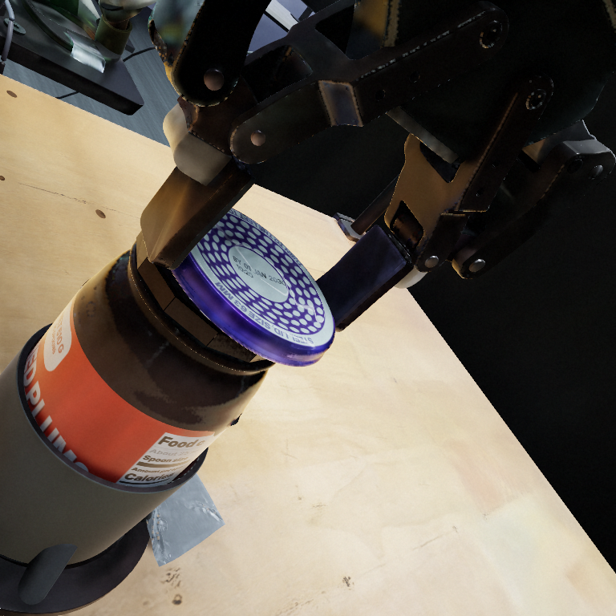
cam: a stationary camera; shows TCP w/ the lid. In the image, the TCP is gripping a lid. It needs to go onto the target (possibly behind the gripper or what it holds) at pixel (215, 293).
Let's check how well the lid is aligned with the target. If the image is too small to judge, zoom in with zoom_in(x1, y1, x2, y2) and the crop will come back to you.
zoom_in(20, 100, 350, 430)
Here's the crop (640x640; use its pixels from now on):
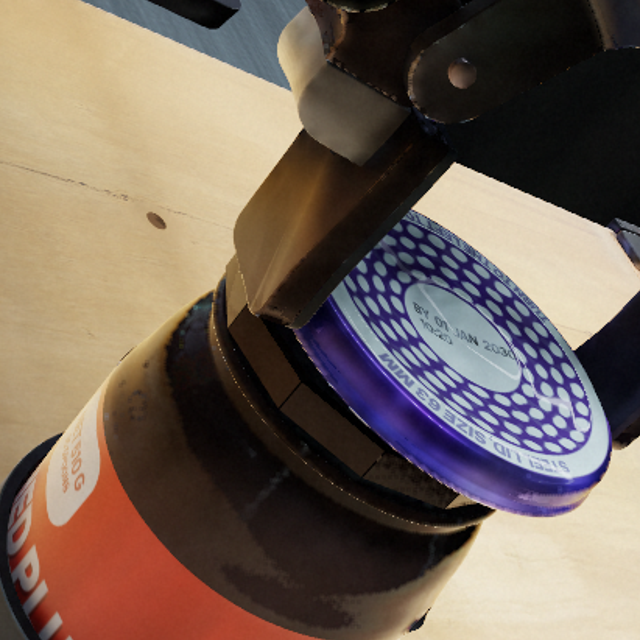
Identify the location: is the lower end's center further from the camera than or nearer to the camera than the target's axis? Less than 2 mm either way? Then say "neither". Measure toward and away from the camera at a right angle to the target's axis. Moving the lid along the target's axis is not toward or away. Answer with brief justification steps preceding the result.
Lower end at (443, 358), target at (380, 375)
Gap along the axis ≈ 10.9 mm
Pushed straight on, it lands at (404, 400)
Its miss has a component of 2.6 px nearer to the camera
Scale that way ≈ 2.82 px/mm
Offset = 2.6 / 2.82 = 0.9 mm
=> neither
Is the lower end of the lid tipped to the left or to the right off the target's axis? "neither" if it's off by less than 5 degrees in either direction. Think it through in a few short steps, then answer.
Lower end at (443, 358)
10 mm back along its center line: (480, 319)
If it were straight, that would be at (480, 318)
The difference has a component of 0.8 px to the right
At about 6.09 px/mm, that's 0.8 / 6.09 = 0.1 mm
Its tail end leans asin(0.1 / 10) = 1° that way, so its lower end points to the left
=> neither
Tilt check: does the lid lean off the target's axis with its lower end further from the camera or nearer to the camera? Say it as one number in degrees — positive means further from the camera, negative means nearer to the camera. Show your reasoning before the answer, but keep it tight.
If it were straight, the lid would be seen about 64° from end-on
It's seen about 65° from end-on
Its tail end leans 65 - 64 = 1° further from the camera, so its lower end points nearer to the camera
=> -1
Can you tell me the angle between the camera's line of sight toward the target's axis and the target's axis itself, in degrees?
61
